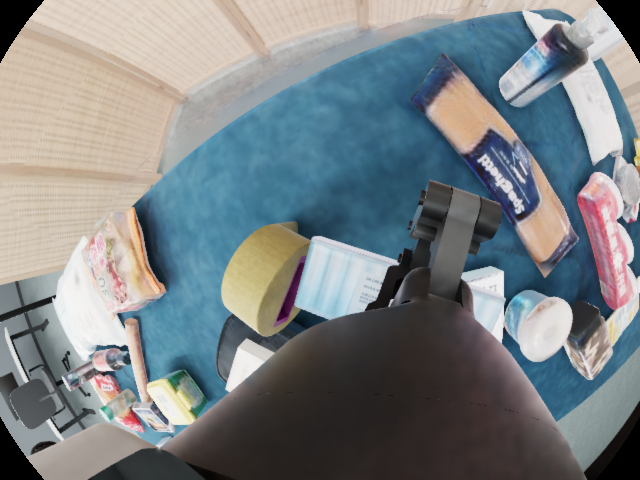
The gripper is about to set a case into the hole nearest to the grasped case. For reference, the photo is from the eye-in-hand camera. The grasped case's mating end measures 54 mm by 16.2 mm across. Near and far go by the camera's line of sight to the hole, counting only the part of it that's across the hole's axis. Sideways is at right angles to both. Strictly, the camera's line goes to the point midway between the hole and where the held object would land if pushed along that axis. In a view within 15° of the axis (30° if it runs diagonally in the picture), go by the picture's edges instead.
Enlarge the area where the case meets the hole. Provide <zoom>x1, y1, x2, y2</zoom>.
<zoom>180, 80, 550, 450</zoom>
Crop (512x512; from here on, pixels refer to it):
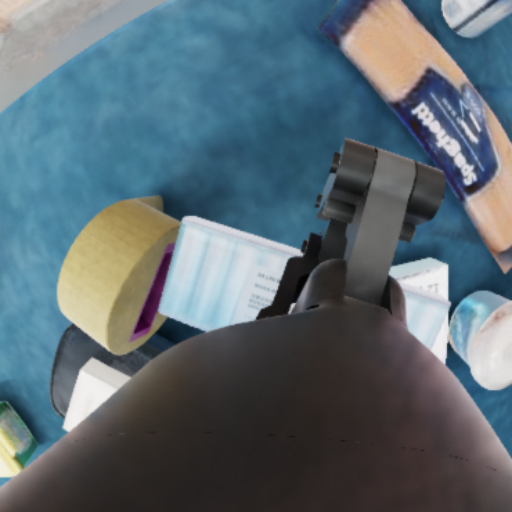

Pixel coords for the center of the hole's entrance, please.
(156, 293)

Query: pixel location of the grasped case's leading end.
(173, 263)

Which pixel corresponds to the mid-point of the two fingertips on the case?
(306, 308)

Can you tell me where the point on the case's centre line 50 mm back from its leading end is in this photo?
(262, 295)

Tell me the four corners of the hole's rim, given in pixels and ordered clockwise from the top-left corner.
(165, 253), (181, 250), (149, 326), (132, 335)

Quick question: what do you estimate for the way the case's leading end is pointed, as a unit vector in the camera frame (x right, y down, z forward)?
[-0.91, -0.30, 0.28]

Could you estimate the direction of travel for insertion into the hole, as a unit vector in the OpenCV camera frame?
[-0.83, -0.41, 0.37]

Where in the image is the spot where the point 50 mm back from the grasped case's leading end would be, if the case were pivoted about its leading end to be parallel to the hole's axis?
(256, 308)

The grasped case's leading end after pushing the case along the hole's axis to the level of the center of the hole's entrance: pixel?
(154, 253)

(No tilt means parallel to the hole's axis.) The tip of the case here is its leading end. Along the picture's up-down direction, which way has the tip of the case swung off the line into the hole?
Downward

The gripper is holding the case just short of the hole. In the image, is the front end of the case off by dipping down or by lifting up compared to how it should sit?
down

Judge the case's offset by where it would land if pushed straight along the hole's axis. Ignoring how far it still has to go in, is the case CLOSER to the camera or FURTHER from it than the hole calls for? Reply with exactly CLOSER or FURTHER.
CLOSER

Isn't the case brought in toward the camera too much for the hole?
Yes

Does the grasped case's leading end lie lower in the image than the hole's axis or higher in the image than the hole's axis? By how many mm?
higher, 19.8 mm

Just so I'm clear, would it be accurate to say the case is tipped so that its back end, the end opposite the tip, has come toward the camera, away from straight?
No

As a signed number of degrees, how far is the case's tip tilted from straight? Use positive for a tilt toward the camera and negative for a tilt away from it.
+3°
